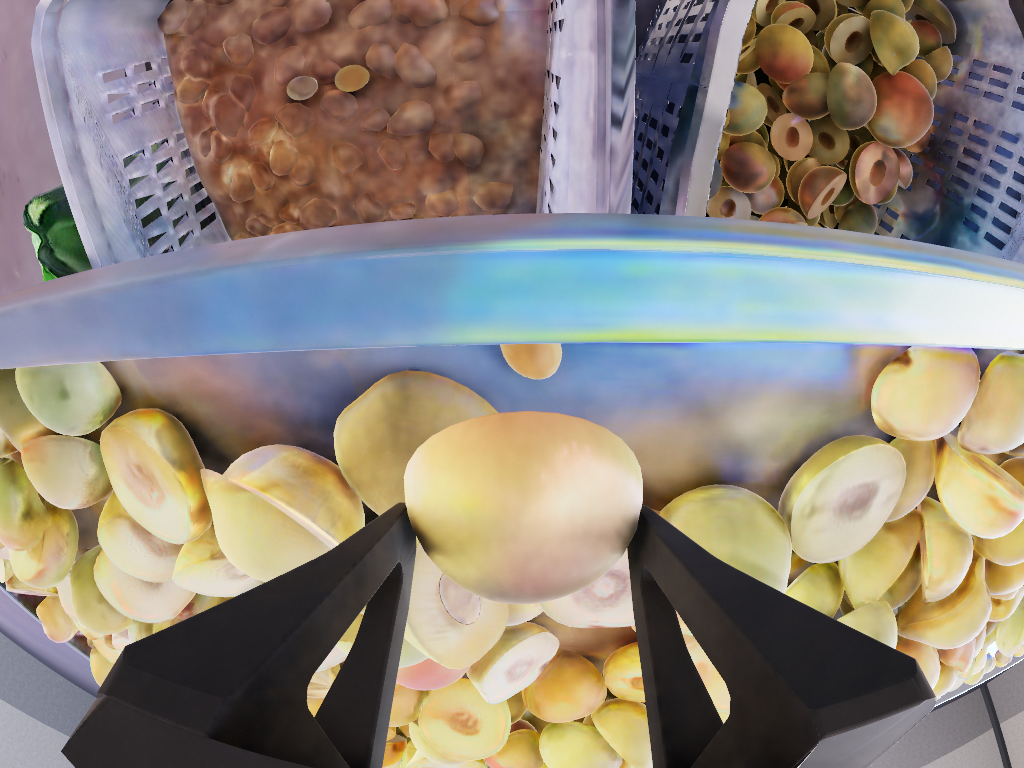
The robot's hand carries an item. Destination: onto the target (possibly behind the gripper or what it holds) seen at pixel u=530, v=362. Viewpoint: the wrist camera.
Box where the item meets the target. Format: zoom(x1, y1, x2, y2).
zoom(310, 310, 680, 680)
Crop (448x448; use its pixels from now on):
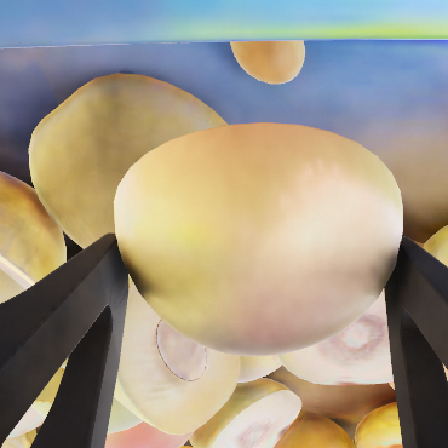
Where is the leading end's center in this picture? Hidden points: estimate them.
(259, 220)
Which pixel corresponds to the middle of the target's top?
(267, 63)
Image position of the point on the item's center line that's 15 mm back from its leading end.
(259, 289)
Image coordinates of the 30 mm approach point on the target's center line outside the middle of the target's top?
(269, 147)
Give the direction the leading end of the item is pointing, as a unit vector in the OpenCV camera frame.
[0.02, -0.68, 0.73]
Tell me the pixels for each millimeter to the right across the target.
4.0
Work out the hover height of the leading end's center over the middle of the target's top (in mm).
46 mm
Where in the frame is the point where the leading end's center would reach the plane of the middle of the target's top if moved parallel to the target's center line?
(259, 75)
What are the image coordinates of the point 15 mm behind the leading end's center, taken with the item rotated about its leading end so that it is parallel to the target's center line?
(259, 285)
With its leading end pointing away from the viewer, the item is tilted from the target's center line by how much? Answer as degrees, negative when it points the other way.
-5
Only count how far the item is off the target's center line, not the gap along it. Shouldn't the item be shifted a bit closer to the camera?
Yes
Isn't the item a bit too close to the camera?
No
